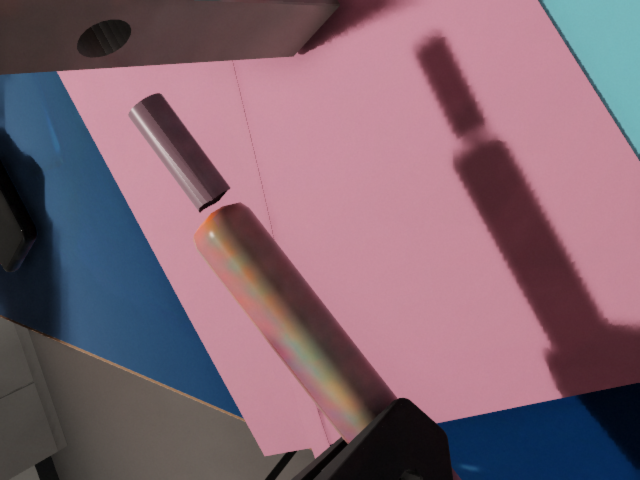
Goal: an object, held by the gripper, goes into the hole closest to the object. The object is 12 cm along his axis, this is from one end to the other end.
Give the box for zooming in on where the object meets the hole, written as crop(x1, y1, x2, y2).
crop(0, 10, 260, 270)
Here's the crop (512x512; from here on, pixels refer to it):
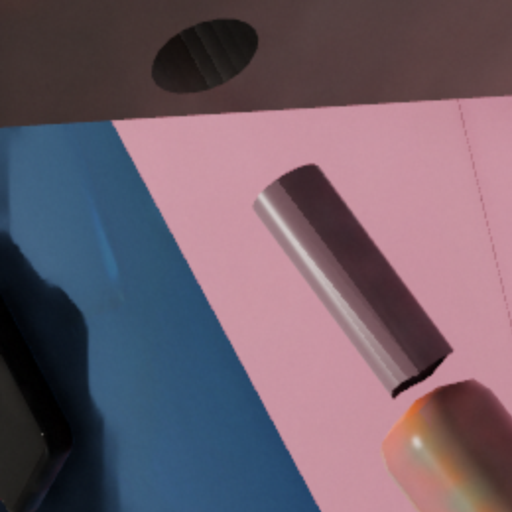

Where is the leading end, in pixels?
[285, 187]

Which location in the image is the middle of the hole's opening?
[206, 57]

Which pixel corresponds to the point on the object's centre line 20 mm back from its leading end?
[394, 328]

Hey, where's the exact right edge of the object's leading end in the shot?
[318, 165]

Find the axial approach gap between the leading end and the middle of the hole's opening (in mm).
13.5

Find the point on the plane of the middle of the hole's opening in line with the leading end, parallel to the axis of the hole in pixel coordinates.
[229, 87]

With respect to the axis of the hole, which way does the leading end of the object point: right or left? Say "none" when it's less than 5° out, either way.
Left

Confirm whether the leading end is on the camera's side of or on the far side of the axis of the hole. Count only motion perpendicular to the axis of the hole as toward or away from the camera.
Far side

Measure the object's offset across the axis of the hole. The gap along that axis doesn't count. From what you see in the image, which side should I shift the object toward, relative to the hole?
The left

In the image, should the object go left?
Yes

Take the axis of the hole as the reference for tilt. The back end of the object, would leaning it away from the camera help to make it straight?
No

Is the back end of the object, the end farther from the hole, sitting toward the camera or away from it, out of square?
Away from it
